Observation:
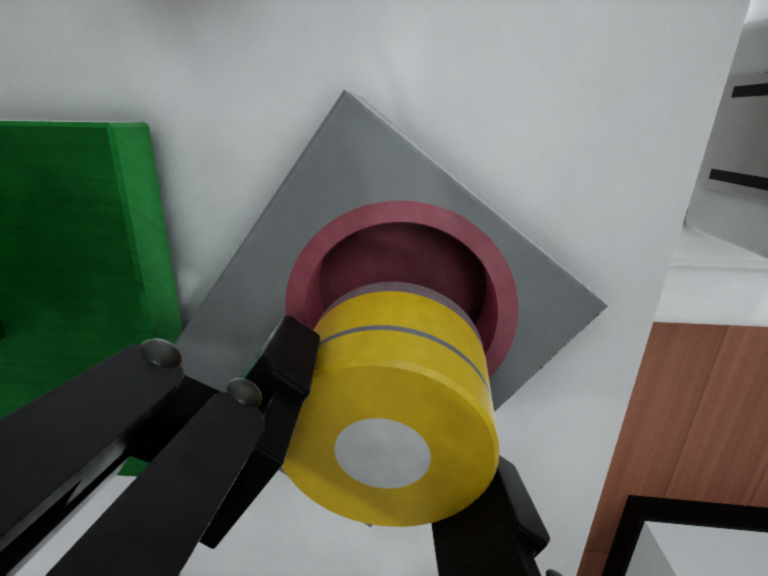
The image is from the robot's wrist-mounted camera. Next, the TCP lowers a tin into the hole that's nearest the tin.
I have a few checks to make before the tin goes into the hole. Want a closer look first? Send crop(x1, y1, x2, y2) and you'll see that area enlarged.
crop(220, 130, 620, 530)
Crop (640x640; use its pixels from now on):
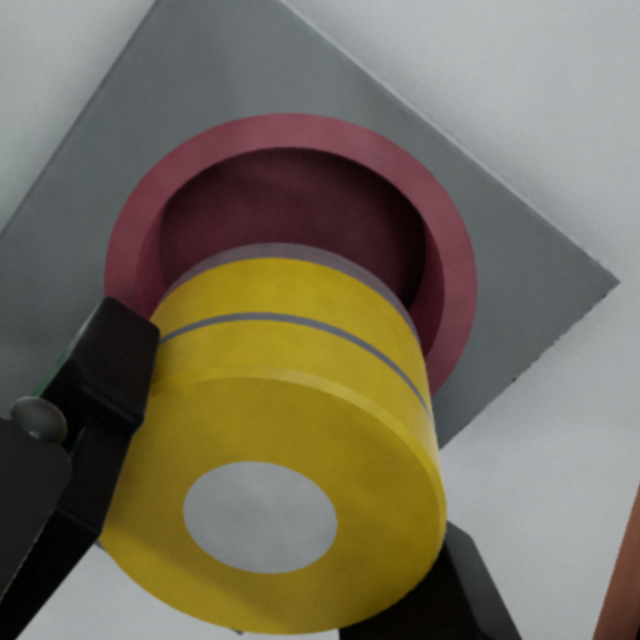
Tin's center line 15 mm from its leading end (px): [270, 440]
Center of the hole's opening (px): [287, 299]
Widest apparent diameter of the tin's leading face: 275 px
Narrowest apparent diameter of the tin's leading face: 224 px
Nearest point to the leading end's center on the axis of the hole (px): [287, 306]
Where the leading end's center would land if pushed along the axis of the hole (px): [282, 356]
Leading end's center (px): [281, 364]
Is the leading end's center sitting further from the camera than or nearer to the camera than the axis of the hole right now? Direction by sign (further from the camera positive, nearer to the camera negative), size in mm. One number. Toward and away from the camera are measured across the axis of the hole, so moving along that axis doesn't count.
8.8
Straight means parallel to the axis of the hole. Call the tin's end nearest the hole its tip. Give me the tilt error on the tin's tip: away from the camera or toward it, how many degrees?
Toward the camera, 6°
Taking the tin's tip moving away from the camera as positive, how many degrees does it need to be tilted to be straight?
6°
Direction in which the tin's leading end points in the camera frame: [0.11, -0.45, 0.88]
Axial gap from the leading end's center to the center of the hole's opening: 2.4 mm
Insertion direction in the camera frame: [0.06, -0.35, 0.93]
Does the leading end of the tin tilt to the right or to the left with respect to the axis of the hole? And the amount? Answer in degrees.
3 degrees right
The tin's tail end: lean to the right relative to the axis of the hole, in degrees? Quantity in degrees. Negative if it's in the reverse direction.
-3
